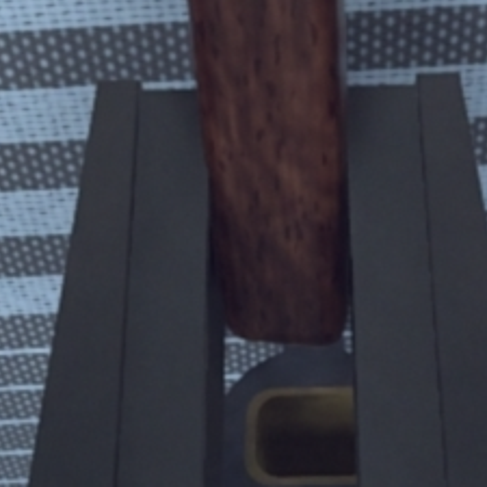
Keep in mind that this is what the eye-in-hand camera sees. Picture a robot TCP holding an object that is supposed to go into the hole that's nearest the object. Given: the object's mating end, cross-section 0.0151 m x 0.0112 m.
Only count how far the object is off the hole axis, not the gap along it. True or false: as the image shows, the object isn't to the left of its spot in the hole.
False
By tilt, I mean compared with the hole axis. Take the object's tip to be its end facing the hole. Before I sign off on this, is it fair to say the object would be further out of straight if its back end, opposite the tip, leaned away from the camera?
Yes
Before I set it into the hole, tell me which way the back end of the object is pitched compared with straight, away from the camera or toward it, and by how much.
Away from the camera by 5°
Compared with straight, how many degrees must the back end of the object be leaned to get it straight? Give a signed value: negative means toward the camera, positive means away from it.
-5°
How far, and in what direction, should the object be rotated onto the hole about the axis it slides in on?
8 degrees counterclockwise
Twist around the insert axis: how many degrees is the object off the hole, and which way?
8°, clockwise
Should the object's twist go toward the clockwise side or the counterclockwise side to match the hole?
counterclockwise
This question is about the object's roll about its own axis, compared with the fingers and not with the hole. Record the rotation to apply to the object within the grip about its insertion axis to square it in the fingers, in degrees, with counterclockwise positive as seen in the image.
+8°
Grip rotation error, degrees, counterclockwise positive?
-8°
